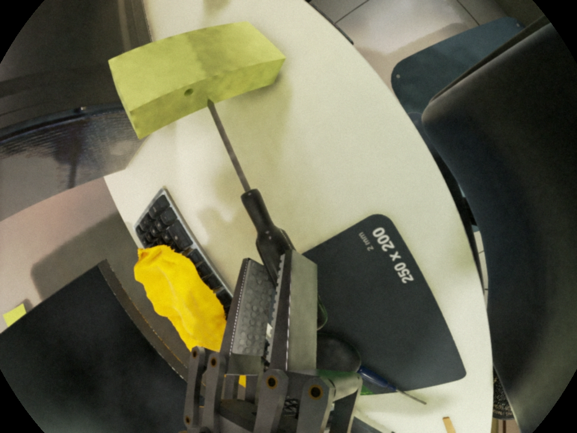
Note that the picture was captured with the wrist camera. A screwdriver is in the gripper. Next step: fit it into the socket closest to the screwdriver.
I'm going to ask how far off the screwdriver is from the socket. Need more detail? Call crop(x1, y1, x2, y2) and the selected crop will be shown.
crop(140, 60, 240, 160)
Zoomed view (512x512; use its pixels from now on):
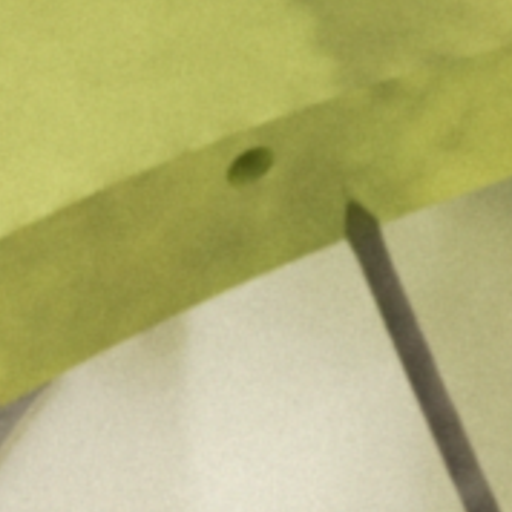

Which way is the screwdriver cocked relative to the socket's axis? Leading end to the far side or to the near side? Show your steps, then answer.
If it were straight, the screwdriver would be seen about 55° from end-on
It's seen about 61° from end-on
Its back end leans 61 - 55 = 6° to the far side, so its leading end points to the near side
Final answer: Near side

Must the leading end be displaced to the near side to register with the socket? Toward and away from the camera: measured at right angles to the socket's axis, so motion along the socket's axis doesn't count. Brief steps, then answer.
Leading end at [342, 183], socket at [250, 166]
Gap along the axis ≈ 1.7 mm
Pushed straight in, it lands at [336, 174]
Its miss has a component of 56.4 px to the far side
Scale that way ≈ 4.91 px/mm
Offset = 56.4 / 4.91 = 11.5 mm
Final answer: Yes

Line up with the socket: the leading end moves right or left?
Left

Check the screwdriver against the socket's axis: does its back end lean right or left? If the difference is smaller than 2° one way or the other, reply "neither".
Left

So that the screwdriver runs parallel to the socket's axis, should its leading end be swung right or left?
Left

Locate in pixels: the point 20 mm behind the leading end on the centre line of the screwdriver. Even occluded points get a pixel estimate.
[400, 321]

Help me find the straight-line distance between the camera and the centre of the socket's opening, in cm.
13.5 cm

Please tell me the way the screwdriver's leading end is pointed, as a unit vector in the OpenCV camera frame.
[-0.41, -0.90, -0.14]

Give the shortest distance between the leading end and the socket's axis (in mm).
13.6

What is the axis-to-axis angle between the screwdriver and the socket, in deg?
13
